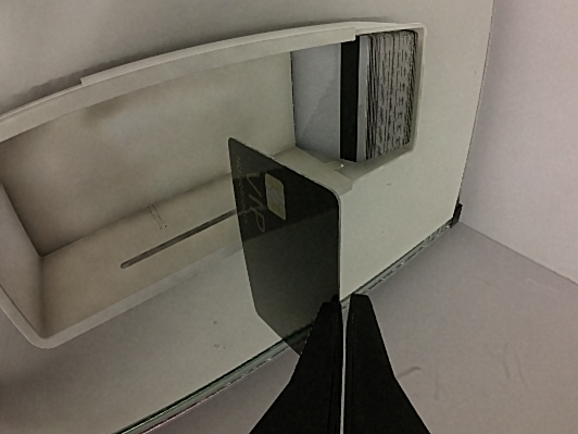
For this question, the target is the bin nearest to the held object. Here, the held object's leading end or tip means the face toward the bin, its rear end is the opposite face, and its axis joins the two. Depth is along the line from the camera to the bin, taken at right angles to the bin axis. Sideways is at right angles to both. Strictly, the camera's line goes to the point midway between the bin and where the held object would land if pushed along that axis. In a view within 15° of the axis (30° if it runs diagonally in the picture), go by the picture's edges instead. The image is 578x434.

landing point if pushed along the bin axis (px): (206, 203)
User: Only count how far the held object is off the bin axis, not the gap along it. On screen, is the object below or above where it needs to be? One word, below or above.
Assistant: below
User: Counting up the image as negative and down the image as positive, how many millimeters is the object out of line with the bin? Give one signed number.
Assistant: +34 mm
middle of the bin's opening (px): (257, 150)
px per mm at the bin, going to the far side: 1.7
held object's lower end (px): (242, 239)
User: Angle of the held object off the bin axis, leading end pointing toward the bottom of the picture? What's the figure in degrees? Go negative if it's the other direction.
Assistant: 2.1
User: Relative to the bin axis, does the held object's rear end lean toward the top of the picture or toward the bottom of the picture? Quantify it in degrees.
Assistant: 2.1° up
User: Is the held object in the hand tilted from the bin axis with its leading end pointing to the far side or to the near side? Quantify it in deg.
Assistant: 2.5° to the far side
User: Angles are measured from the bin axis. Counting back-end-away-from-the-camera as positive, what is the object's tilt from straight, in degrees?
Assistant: -2.5 degrees
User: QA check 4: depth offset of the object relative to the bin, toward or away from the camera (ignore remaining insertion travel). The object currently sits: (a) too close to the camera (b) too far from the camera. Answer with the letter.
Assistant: a
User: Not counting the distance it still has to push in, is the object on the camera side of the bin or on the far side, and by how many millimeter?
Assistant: On the camera side, 5 mm.
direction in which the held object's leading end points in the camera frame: [-0.71, -0.32, 0.63]
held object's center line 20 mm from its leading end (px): (271, 265)
